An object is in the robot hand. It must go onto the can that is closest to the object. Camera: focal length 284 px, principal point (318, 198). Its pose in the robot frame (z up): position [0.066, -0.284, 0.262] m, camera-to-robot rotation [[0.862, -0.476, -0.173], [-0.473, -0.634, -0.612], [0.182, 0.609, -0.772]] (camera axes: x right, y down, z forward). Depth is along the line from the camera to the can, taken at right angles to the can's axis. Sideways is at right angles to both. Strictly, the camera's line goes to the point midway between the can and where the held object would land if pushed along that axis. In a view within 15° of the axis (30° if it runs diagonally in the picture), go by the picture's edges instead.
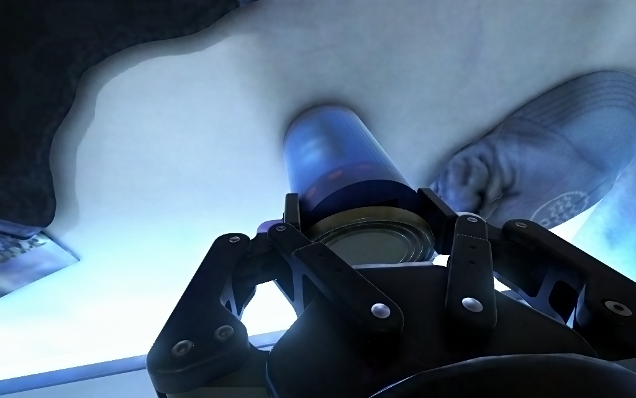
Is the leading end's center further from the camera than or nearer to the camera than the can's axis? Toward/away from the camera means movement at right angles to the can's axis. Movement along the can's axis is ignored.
Further
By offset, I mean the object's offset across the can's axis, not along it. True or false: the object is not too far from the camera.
False
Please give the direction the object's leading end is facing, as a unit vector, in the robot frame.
[0.17, 0.08, -0.98]
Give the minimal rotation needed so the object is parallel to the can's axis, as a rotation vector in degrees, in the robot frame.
[-5, 10, 0]
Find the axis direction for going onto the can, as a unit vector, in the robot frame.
[0.00, 0.00, -1.00]
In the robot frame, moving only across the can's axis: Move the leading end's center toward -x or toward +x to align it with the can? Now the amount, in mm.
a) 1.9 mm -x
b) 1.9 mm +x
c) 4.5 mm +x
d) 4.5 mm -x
c
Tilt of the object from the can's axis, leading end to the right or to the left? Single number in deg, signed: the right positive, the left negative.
9
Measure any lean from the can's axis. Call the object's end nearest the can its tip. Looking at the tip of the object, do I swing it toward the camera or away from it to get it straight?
Away
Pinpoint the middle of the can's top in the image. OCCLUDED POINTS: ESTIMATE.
(363, 233)
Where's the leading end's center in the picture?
(362, 250)
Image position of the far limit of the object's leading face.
(376, 278)
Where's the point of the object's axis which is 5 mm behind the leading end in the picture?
(364, 258)
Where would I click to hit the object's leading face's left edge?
(299, 265)
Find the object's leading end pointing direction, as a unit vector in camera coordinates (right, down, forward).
[-0.07, -0.73, 0.68]
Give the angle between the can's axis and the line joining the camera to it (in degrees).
49
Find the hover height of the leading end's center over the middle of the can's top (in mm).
7.8
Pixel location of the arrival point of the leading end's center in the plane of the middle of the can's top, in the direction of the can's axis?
(358, 240)
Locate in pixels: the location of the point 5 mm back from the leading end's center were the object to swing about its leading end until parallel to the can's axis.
(365, 257)
